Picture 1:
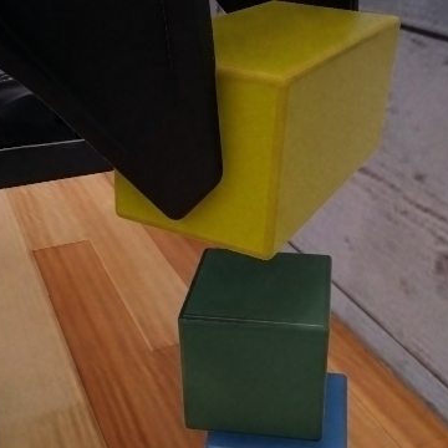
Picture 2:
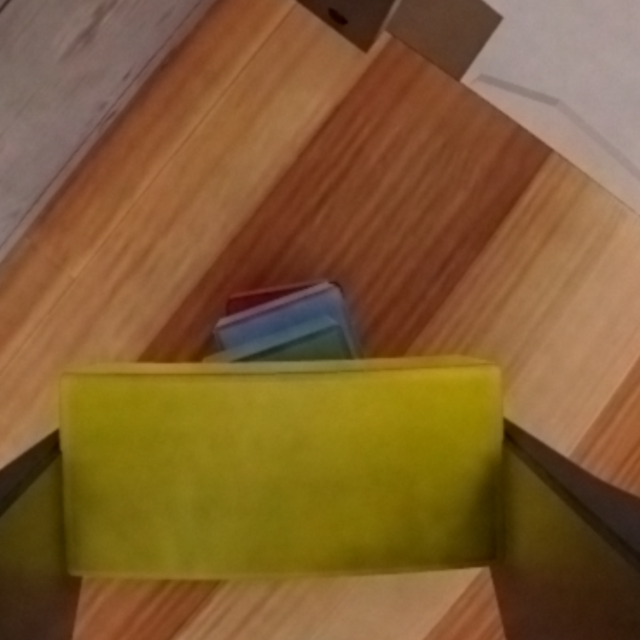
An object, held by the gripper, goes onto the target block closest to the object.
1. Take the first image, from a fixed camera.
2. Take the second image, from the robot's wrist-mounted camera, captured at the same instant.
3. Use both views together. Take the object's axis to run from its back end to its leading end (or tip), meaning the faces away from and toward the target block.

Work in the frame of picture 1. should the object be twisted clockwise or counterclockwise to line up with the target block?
counterclockwise

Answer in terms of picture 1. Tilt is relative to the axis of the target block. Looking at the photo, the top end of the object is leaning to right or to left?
right

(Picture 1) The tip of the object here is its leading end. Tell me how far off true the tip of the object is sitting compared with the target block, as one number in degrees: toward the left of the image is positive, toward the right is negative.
4°

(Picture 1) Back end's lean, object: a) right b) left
a

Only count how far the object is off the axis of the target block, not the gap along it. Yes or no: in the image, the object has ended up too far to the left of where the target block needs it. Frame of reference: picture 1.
No

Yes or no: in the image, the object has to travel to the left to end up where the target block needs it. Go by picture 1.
Yes

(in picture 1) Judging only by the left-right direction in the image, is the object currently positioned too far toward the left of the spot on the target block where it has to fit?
No

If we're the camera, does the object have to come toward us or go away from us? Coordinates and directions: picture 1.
toward us

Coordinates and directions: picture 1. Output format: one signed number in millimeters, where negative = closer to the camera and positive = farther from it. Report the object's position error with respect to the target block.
2.6

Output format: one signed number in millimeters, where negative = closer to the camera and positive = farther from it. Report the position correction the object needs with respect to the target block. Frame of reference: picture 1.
-2.6
